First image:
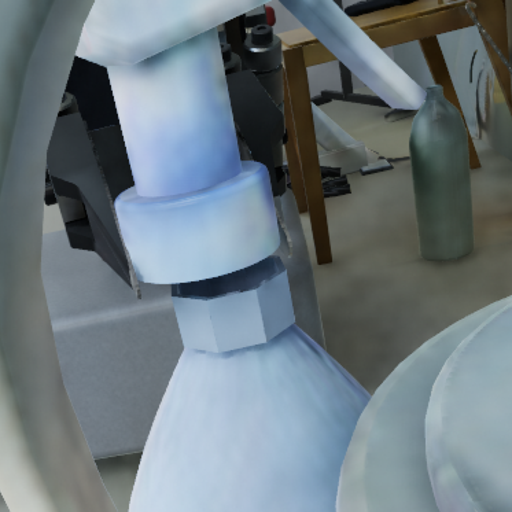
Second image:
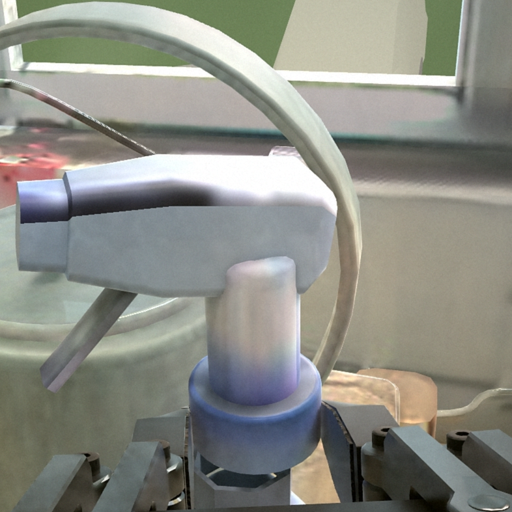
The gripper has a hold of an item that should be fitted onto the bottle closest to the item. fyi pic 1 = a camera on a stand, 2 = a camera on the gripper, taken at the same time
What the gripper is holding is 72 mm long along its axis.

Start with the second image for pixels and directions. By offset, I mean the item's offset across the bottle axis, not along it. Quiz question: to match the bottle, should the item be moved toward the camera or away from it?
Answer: Toward it
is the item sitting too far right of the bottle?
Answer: yes
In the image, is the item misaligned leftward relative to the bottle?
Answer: No
